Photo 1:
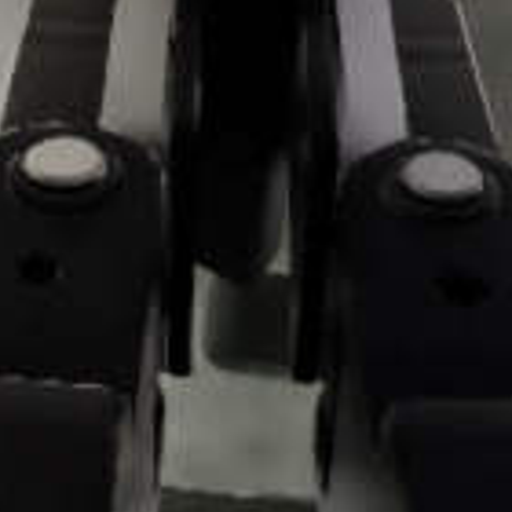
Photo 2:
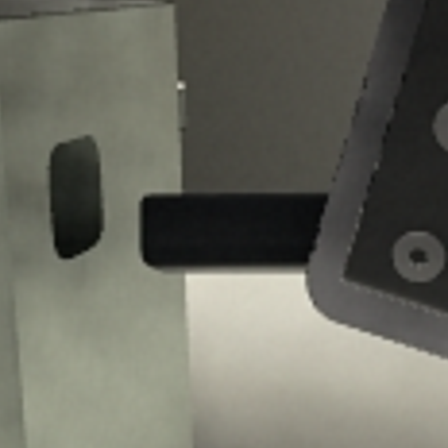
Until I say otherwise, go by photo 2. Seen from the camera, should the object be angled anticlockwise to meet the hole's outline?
Yes
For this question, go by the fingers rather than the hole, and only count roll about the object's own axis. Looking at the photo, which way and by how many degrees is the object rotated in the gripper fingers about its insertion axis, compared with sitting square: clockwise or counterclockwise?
clockwise, 27°
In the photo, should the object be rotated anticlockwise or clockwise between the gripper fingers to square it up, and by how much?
It should be rotated 27° anticlockwise between the fingers.
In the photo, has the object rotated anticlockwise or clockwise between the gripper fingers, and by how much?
It has rotated 27° clockwise between the fingers.
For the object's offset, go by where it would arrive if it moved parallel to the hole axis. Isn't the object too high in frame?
No
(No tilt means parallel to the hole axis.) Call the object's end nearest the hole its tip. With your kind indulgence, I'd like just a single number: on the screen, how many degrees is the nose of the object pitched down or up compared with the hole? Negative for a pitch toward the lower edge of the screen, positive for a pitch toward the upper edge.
-4°
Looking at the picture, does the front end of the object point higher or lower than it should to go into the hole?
lower
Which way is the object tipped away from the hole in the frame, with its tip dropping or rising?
dropping
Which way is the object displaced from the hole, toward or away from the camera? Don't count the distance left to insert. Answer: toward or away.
away
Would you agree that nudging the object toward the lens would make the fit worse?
No
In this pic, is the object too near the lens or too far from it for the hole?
Too far
